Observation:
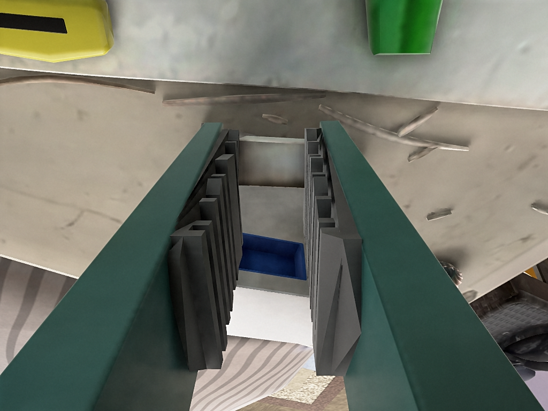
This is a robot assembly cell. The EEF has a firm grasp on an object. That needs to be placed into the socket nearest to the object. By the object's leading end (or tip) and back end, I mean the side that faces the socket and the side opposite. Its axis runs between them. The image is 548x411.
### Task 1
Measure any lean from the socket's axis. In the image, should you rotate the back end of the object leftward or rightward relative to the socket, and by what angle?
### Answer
Rightward, 18.7°

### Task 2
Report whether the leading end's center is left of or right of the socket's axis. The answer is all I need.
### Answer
left

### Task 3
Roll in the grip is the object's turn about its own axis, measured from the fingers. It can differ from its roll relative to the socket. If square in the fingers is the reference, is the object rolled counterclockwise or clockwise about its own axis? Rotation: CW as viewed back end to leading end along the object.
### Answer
clockwise

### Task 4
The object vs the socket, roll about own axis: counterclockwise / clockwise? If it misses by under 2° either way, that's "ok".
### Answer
clockwise

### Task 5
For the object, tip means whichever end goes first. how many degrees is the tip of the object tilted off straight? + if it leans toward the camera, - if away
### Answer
+23.3°

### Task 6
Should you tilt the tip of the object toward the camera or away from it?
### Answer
away

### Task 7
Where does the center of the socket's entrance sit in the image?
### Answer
(268, 255)

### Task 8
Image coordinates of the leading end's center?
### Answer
(275, 182)

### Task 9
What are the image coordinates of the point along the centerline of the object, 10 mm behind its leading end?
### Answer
(275, 139)

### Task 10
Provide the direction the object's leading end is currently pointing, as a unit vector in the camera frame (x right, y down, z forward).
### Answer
[-0.01, 0.96, 0.27]

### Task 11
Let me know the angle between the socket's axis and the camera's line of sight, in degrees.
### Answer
42.7

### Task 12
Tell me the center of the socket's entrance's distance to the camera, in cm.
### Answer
10.4 cm

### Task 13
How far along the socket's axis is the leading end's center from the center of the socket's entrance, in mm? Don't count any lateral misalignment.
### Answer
25.6 mm

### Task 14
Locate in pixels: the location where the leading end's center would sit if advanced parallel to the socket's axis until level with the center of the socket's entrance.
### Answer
(251, 251)

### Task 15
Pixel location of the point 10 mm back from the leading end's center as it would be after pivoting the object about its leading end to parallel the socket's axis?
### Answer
(287, 147)
